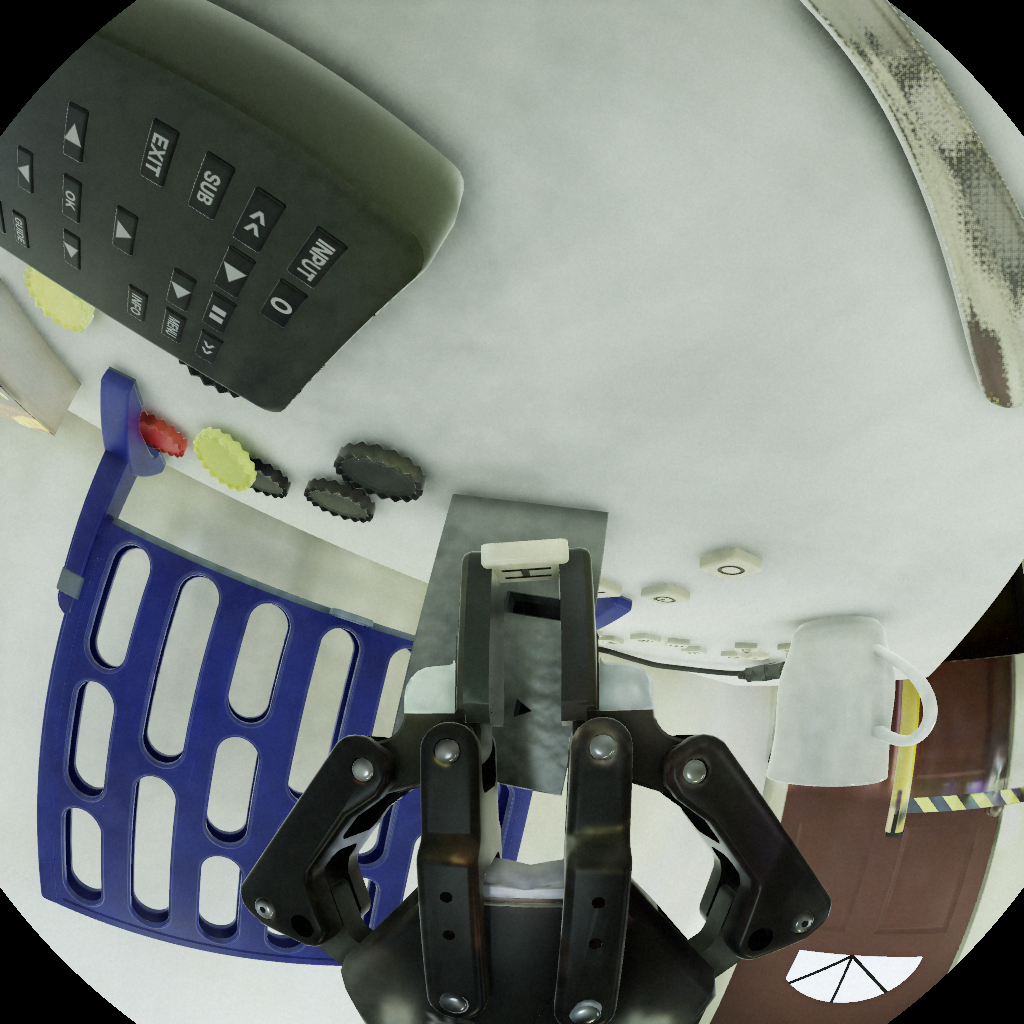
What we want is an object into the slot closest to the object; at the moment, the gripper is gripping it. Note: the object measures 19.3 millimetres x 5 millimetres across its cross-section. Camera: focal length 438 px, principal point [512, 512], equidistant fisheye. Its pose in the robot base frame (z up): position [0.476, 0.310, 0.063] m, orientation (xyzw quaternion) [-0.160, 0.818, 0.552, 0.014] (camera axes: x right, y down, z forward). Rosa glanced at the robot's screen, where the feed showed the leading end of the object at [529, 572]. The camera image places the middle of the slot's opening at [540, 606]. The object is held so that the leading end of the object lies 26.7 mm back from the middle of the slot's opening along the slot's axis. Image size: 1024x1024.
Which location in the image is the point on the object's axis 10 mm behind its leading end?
[526, 562]
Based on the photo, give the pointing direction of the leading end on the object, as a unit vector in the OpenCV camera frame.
[0.10, 0.37, 0.93]
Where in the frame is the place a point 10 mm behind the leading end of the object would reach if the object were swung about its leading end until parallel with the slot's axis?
[524, 560]
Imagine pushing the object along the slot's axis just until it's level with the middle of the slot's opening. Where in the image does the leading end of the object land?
[538, 597]
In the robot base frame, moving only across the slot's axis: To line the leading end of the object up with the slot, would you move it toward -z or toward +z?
+z
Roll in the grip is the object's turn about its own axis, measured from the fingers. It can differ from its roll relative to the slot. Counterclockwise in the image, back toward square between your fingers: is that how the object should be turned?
No
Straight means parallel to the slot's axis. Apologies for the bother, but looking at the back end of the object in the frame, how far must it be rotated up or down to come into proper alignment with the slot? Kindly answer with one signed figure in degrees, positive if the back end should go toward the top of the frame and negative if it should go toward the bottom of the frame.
+3°
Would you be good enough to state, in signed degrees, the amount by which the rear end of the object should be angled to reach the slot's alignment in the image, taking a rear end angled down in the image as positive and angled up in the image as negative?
-3°
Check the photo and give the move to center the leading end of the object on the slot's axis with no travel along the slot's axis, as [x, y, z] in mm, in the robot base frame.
[-1.2, -0.5, 2.9]
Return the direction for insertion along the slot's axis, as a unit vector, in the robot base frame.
[-0.39, 0.92, 0.00]
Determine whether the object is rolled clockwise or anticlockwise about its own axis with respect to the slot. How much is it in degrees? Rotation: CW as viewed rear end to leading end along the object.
Anticlockwise, 13 deg
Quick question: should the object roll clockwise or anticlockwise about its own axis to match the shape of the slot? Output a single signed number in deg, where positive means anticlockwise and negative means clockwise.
-13
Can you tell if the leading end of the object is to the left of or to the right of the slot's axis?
Left
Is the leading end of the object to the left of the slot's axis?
Yes
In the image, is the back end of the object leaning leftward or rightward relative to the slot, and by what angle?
Rightward, 2°
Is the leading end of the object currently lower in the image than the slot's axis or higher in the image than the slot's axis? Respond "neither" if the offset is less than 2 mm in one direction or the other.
Higher
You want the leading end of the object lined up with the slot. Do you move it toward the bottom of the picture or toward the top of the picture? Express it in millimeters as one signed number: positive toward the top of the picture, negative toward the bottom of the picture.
-3.1
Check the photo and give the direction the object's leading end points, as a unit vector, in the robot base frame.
[-0.34, 0.94, -0.05]
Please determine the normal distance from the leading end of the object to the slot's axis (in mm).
3.2 mm
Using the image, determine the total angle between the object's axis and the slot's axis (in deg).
4 deg
